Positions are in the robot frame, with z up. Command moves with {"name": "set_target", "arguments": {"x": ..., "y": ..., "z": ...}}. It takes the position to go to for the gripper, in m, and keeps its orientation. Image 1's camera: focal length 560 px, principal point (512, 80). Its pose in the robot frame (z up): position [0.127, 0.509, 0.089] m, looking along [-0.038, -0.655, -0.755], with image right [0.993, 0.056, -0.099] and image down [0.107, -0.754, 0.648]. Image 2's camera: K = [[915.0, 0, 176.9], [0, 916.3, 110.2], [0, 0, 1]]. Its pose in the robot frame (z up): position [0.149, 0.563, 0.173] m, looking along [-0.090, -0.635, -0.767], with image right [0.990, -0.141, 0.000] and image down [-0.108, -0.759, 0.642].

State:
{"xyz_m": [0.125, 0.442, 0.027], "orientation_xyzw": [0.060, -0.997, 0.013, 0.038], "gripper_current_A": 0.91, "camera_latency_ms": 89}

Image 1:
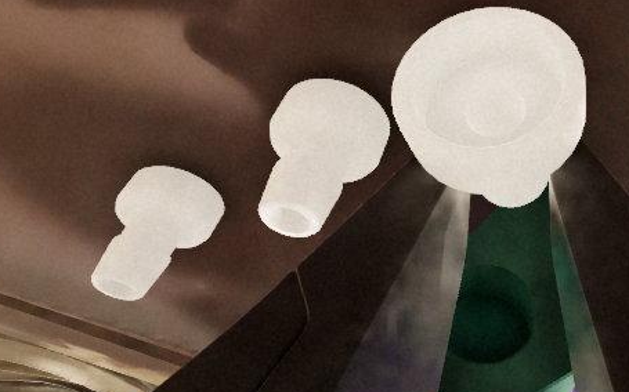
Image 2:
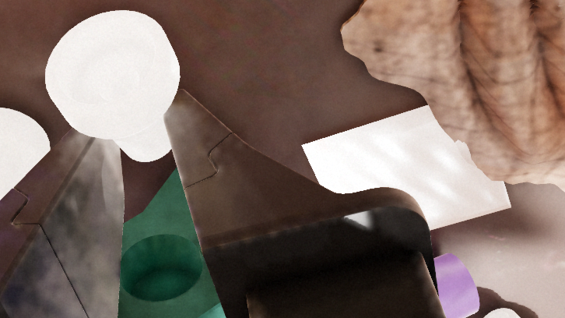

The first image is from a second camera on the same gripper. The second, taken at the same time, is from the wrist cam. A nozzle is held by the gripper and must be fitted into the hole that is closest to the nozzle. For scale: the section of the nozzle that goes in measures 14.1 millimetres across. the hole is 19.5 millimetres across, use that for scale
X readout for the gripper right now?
0.125

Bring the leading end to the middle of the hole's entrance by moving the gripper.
{"name": "set_target", "arguments": {"x": 0.122, "y": 0.411, "z": 0.035}}
